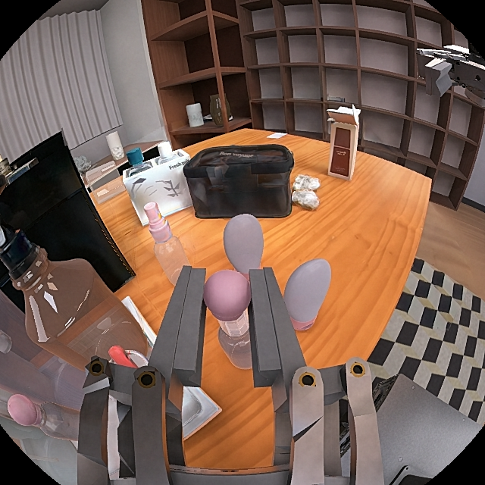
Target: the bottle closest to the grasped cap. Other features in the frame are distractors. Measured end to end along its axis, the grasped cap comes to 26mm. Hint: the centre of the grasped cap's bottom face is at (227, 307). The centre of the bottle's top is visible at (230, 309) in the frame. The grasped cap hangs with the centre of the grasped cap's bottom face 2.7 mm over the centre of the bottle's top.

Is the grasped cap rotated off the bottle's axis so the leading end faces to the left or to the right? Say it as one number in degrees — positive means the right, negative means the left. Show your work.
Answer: Leading end at (227, 307)
20 mm back along its center line: (227, 285)
If it were straight, that would be at (220, 287)
The difference has a component of 7.4 px to the right
At about 2.01 px/mm, that's 7.4 / 2.01 = 3.7 mm
Its top leans asin(3.7 / 20) = 11° that way, so its leading end points to the left
=> -11
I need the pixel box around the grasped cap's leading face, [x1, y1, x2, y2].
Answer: [210, 294, 243, 321]
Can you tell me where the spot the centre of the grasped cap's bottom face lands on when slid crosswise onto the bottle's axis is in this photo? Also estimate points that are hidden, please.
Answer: (229, 307)
